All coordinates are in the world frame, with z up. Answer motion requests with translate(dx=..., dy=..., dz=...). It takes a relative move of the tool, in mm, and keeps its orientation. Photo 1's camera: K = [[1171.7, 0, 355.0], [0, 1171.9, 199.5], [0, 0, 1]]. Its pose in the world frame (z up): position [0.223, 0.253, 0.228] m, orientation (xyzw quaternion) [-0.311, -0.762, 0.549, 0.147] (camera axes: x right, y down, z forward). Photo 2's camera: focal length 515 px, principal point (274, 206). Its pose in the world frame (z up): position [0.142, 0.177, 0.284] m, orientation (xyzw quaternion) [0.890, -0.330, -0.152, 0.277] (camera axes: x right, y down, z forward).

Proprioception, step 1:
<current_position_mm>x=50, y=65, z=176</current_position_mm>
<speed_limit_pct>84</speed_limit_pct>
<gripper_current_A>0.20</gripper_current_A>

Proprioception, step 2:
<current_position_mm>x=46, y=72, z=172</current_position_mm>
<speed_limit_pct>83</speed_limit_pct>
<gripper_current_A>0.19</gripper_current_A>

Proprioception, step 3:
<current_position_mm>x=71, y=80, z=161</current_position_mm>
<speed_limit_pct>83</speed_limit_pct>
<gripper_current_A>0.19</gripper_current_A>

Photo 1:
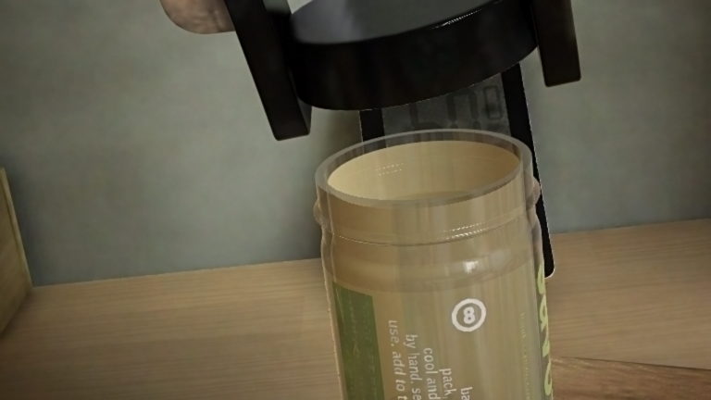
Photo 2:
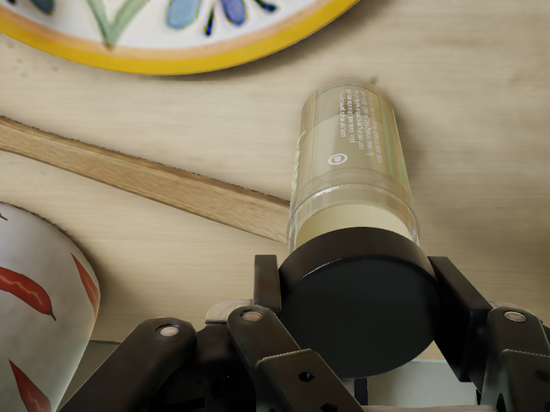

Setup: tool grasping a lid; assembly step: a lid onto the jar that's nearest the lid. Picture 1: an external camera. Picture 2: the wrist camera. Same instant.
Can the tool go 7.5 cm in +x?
translate(dx=75, dy=0, dz=0)

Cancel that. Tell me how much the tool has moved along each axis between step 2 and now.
x=25, y=8, z=-11
